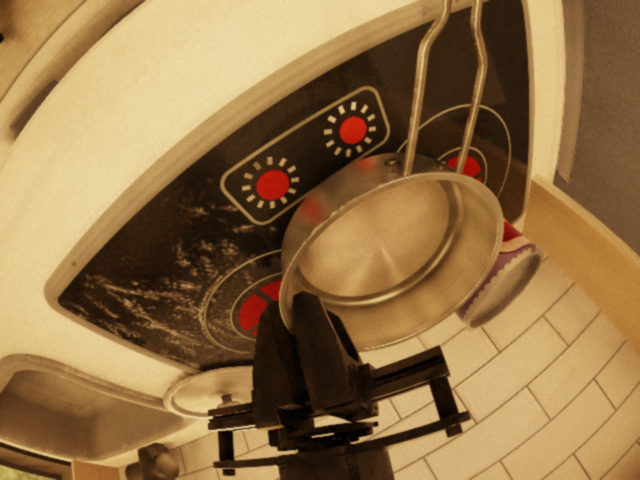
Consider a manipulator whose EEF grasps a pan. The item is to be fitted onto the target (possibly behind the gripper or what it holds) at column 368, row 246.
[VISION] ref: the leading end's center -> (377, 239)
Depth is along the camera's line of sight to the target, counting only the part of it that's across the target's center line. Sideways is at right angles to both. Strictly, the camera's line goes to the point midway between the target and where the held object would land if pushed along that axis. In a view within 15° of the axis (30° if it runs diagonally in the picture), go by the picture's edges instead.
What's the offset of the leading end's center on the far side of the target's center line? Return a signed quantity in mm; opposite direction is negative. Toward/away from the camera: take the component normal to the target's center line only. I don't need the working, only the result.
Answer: -16.1
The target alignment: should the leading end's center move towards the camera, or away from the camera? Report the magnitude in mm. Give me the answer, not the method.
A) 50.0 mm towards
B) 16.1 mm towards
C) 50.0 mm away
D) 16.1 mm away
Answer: D
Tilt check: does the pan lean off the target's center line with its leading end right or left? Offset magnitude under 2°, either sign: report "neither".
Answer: right
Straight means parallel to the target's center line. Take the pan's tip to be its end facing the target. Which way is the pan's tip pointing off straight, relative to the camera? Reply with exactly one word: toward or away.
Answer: away
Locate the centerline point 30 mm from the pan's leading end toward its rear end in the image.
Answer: (405, 286)
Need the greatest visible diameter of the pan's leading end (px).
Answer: 183 px
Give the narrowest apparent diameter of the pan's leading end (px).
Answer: 131 px
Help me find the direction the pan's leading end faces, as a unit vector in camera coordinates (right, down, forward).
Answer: [-0.23, -0.62, 0.75]
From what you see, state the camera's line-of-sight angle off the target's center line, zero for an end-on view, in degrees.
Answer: 53°
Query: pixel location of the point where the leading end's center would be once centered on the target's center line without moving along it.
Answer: (380, 262)
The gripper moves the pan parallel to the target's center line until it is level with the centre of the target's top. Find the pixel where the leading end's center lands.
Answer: (364, 223)
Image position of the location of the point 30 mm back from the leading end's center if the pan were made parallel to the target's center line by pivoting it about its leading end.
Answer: (414, 285)
